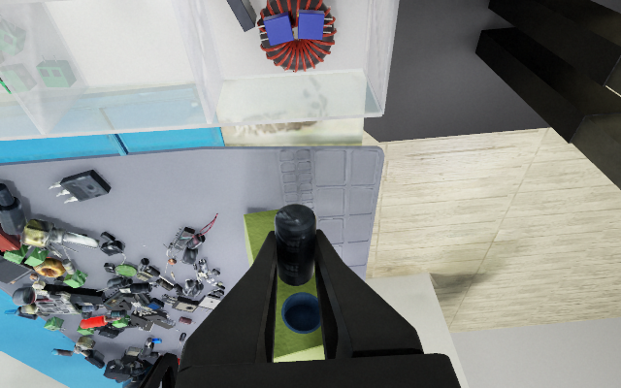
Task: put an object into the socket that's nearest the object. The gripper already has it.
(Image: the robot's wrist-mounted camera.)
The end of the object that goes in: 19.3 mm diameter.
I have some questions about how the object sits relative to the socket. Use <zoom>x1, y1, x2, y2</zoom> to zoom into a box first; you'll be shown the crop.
<zoom>190, 218, 360, 388</zoom>
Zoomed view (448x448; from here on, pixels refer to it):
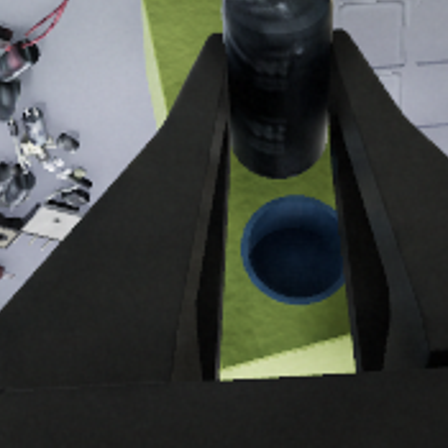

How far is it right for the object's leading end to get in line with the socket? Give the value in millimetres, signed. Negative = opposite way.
+6.8

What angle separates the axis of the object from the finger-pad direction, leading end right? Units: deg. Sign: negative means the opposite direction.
+1

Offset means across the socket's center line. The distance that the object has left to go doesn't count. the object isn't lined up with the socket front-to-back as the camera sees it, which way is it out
back, away from the camera

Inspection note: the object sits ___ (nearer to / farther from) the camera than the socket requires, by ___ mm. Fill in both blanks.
Farther from, 13.2 mm

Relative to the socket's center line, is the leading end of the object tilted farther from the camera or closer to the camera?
closer

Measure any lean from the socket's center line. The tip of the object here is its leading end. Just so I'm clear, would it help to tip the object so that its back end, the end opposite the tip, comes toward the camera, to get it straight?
Yes
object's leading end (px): (278, 143)
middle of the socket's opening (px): (297, 247)
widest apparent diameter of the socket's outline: 102 px
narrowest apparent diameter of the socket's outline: 96 px
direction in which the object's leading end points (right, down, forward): [-0.02, 0.77, 0.63]
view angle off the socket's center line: 26°
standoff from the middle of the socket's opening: 15.7 mm
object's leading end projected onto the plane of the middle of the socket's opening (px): (273, 184)
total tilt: 7°
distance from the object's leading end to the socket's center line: 14.8 mm
